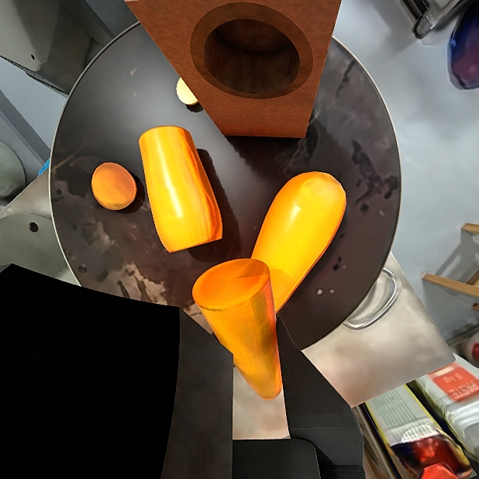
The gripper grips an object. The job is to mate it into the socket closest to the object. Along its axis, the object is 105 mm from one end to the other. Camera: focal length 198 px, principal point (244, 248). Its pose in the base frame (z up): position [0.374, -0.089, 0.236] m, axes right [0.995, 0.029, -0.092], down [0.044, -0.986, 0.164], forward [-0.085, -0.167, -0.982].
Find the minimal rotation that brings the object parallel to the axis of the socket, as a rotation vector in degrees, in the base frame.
[-18, 1, -19]
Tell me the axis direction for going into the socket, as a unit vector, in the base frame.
[0.07, 1.00, 0.00]
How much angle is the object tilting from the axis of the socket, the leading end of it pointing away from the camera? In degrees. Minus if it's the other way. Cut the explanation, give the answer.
-16
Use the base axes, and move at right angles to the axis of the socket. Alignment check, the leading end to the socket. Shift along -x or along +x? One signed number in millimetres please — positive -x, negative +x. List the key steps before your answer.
Move right ≈ 0.7 mm, along [0.99, -0.07, -0.13]
Move farther from the camera ≈ 0.7 mm, along [-0.13, 0.01, -0.99]
x: 0.7 × 0.99 + 0.7 × -0.13 = 0.6 mm
So: -0.6
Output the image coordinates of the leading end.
(230, 279)
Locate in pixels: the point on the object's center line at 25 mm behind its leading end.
(241, 311)
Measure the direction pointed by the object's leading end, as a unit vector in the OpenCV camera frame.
[-0.25, -0.87, -0.44]
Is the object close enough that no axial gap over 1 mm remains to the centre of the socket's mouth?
No
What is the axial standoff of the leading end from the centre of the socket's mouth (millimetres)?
107.3
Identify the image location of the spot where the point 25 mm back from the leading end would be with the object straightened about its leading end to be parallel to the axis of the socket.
(226, 319)
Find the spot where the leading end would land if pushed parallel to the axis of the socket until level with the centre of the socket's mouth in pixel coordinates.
(250, 64)
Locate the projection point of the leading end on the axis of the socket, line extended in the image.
(231, 278)
